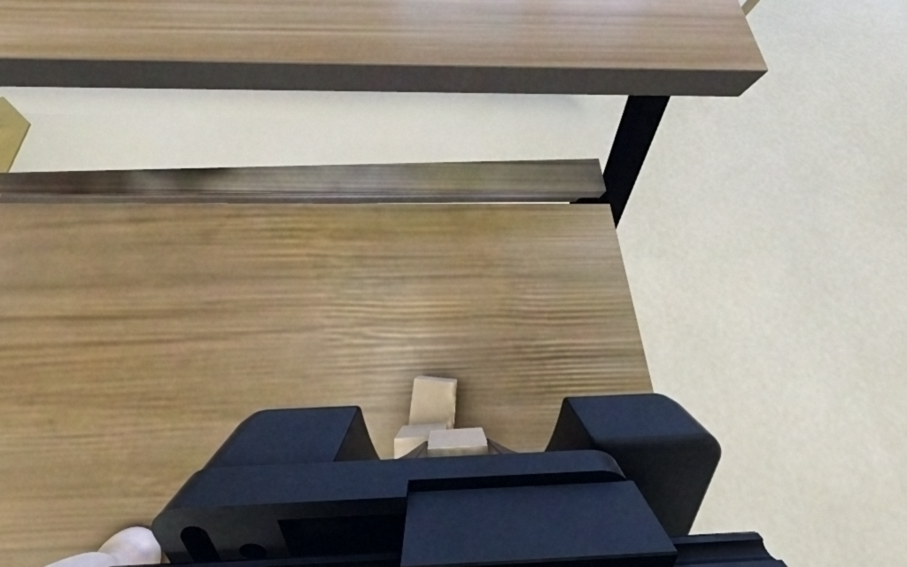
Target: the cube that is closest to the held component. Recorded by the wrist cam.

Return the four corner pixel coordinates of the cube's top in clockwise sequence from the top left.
[393, 438], [446, 435], [448, 495], [393, 499]
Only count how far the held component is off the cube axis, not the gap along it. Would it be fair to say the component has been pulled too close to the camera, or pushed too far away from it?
pulled
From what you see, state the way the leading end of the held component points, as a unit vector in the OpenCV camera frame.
[-0.02, 0.22, 0.98]
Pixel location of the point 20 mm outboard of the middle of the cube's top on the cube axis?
[417, 482]
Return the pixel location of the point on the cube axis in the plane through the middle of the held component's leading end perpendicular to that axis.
[420, 467]
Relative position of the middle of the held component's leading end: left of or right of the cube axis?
right
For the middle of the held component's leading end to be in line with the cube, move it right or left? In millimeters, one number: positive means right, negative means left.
-19.9
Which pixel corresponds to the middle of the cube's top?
[420, 466]
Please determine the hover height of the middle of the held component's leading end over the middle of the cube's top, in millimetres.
1.6 mm
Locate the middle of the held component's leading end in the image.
[457, 457]
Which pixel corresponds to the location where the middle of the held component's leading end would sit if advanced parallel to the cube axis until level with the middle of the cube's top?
[457, 456]
